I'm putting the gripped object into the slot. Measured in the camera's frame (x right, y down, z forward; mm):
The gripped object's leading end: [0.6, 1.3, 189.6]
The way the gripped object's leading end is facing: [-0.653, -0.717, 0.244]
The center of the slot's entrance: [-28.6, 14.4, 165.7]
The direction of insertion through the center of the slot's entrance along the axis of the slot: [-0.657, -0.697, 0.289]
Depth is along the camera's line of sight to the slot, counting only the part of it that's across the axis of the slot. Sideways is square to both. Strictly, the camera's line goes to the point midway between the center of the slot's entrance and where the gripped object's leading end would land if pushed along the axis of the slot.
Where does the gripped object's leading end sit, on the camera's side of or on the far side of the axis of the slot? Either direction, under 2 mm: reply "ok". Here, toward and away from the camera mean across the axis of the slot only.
far side

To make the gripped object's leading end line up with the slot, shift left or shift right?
left

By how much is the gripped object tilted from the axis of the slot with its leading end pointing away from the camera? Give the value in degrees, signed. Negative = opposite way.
-3
